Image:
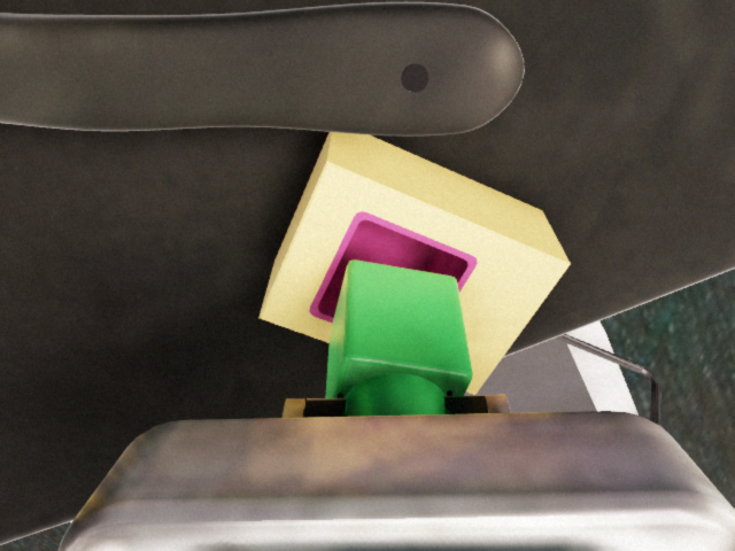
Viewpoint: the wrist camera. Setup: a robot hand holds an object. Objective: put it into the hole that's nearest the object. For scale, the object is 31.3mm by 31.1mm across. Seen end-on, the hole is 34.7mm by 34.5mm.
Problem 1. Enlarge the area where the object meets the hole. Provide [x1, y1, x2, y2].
[250, 160, 520, 430]
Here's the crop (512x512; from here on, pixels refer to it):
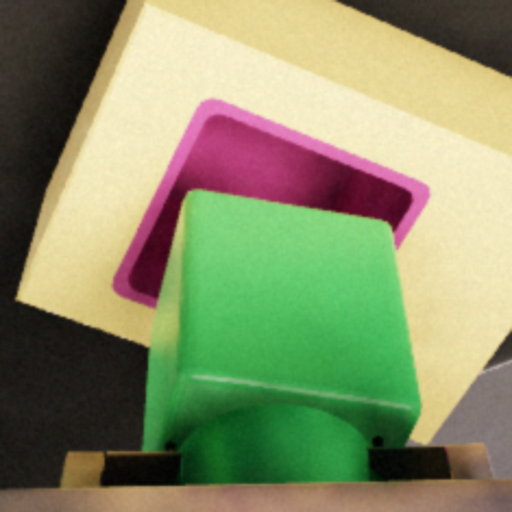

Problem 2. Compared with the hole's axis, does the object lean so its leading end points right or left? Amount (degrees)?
0 degrees

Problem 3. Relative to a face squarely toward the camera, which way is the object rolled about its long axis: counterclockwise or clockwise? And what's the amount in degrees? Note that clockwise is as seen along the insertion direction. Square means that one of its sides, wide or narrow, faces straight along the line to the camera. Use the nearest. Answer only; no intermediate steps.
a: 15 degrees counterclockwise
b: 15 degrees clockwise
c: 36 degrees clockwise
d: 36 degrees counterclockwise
b

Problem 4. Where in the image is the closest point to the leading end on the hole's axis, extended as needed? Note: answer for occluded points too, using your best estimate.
[267, 262]

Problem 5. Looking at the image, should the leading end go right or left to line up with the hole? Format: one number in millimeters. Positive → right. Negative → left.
0

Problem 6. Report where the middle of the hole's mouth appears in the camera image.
[267, 241]

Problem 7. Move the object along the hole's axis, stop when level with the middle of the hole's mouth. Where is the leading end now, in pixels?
[265, 256]

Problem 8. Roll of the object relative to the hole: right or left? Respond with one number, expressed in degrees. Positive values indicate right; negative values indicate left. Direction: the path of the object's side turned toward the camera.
-12

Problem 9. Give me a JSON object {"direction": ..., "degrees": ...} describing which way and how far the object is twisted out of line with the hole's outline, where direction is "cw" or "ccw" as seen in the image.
{"direction": "ccw", "degrees": 12}

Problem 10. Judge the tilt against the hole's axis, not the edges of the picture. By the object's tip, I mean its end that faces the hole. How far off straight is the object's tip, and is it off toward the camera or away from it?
9°, toward the camera

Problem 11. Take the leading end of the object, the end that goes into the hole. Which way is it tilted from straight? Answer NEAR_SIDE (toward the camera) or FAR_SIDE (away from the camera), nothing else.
NEAR_SIDE

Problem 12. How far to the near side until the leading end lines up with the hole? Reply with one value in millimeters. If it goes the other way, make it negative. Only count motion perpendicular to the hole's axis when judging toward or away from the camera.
3

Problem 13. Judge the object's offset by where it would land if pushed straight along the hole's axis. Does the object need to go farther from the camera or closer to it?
Closer to the camera, by 3 mm.

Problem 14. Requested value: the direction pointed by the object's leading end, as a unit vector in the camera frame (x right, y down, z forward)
[0.00, -0.65, 0.76]

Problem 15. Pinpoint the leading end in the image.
[266, 277]

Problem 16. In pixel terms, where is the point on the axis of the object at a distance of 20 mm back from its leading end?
[270, 375]

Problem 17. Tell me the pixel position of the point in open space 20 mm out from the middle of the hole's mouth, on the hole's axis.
[269, 317]
